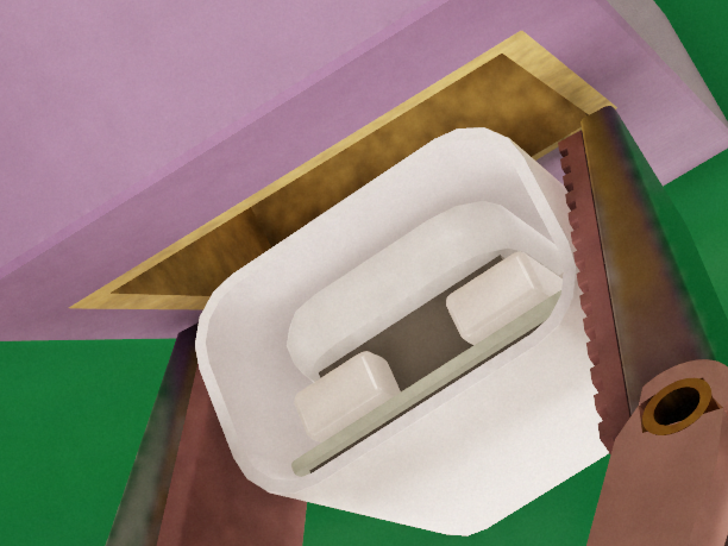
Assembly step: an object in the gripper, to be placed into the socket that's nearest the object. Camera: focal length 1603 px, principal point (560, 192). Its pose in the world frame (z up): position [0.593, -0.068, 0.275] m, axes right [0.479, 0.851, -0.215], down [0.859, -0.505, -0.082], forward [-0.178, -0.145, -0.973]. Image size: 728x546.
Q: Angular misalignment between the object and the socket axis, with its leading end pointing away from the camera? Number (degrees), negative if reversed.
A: 16
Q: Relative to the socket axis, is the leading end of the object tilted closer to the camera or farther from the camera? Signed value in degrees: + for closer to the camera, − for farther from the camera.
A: -16
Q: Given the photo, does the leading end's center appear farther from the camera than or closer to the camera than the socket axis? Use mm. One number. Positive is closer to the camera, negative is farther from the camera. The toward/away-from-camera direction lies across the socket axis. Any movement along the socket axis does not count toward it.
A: -12
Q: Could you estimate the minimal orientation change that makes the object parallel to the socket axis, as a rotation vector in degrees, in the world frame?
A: [0, 16, -2]
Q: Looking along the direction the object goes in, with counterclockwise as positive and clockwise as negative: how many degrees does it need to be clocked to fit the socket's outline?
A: -2°
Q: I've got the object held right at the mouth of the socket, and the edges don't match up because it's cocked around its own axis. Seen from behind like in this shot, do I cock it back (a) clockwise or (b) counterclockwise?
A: a
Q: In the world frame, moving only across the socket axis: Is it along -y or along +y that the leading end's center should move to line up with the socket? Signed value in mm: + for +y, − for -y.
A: 2
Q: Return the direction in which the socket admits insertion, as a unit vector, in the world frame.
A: [-1.00, 0.00, 0.00]
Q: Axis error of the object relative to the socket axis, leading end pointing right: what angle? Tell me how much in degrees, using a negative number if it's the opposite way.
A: 2
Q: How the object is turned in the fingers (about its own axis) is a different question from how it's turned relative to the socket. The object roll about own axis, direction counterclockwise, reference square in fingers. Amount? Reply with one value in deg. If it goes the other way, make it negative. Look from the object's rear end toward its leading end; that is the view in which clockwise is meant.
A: 1
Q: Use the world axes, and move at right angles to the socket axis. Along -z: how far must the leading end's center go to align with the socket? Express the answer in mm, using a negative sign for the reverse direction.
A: -12
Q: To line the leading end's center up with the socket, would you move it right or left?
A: left
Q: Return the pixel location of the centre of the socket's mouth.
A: (380, 195)
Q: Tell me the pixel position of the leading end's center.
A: (422, 260)
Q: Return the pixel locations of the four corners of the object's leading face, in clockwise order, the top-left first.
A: (201, 293), (465, 117), (607, 232), (387, 374)
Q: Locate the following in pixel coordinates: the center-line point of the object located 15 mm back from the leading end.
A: (470, 361)
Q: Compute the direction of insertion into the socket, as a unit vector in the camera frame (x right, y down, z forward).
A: [-0.48, -0.86, 0.18]
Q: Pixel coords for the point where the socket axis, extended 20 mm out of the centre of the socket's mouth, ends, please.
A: (461, 345)
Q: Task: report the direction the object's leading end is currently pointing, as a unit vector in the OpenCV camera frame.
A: [-0.42, -0.79, 0.45]
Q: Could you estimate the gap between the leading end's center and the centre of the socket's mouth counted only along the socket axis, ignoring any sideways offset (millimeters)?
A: 7
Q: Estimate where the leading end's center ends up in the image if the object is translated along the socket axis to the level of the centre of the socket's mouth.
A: (396, 212)
